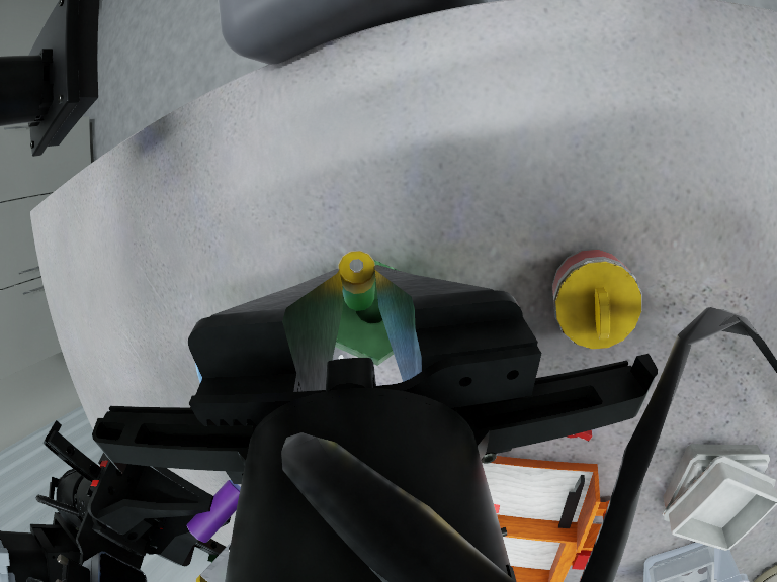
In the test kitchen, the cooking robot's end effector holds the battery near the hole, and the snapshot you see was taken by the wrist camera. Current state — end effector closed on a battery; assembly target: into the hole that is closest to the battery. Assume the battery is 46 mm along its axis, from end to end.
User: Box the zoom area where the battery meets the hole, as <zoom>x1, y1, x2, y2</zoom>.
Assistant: <zoom>290, 240, 410, 360</zoom>
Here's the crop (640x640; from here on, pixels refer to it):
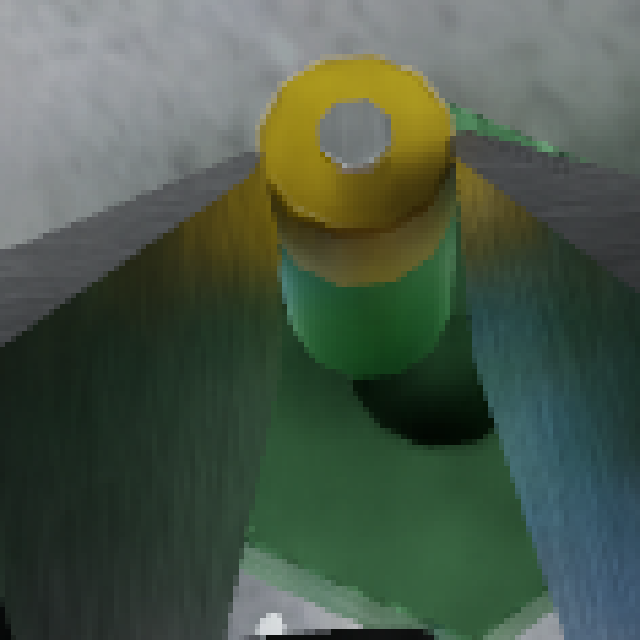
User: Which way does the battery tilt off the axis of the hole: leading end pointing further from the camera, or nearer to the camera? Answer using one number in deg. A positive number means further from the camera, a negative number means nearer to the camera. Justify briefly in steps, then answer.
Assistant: If it were straight, the battery would be seen about 17° from end-on
It's seen about 18° from end-on
Its rear end leans 18 - 17 = 1° further from the camera, so its leading end points nearer to the camera
Answer: -1
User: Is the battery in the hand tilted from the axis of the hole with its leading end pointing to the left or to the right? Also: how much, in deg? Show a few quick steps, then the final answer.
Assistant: Leading end at (369, 303)
30 mm back along its center line: (360, 200)
If it were straight, that would be at (362, 204)
The difference has a component of 1.6 px to the left
At about 11.23 px/mm, that's 1.6 / 11.23 = 0.1 mm
Its rear end leans asin(0.1 / 30) = 0° that way
Answer: 0°
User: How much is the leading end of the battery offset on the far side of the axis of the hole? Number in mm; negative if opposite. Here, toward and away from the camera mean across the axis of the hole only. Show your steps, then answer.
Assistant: Leading end at (369, 303), hole at (441, 354)
Gap along the axis ≈ 2.1 mm
Pushed straight in, it lands at (370, 309)
Its miss has a component of 46.9 px further from the camera
Scale that way ≈ 9.28 px/mm
Offset = 46.9 / 9.28 = 5.1 mm
Answer: 5.1
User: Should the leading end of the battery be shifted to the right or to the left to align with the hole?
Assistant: Right
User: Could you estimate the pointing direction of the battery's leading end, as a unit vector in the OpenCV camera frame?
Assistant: [-0.05, 0.32, 0.95]
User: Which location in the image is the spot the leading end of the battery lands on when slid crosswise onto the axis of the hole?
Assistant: (441, 349)
